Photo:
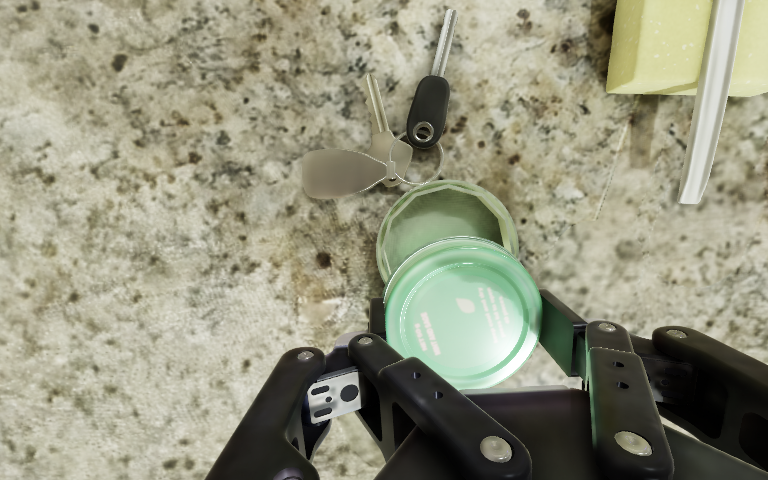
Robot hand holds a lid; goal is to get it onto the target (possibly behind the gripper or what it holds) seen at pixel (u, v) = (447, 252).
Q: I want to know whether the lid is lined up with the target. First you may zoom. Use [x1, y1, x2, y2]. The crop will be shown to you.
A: [230, 50, 650, 470]
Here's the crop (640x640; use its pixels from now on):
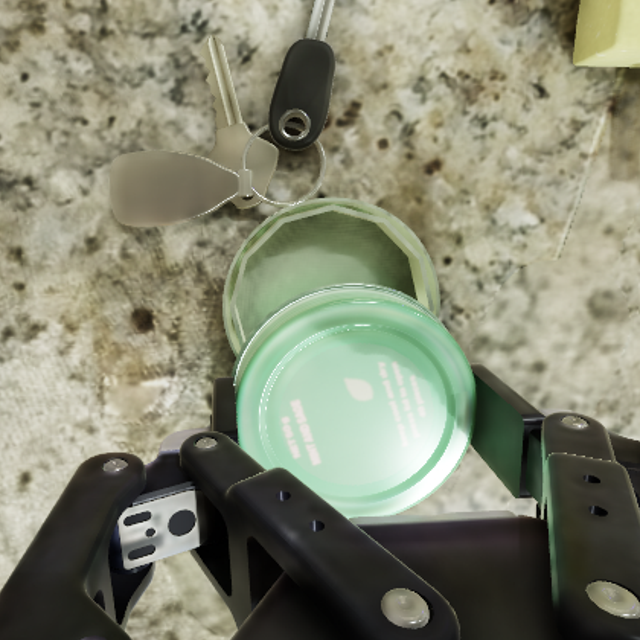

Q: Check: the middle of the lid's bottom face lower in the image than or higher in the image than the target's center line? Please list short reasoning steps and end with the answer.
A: Leading end at (345, 396), target at (331, 307)
Gap along the axis ≈ 3.8 mm
Pushed straight on, it lands at (343, 391)
Its miss has a component of 83.9 px toward the bottom of the picture
Scale that way ≈ 3.1 px/mm
Offset = 83.9 / 3.1 = 27.1 mm
Final answer: lower

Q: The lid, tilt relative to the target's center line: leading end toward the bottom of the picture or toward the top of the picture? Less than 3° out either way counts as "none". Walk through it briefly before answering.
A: Leading end at (345, 396)
10 mm back along its center line: (353, 410)
If it were straight, that would be at (352, 408)
The difference has a component of 2.6 px toward the bottom of the picture
At about 3.28 px/mm, that's 2.6 / 3.28 = 0.8 mm
Its rear end leans asin(0.8 / 10) = 5° that way, so its leading end points toward the top of the picture
Final answer: up
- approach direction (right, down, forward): [0.03, -0.15, 0.99]
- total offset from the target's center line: 27.4 mm
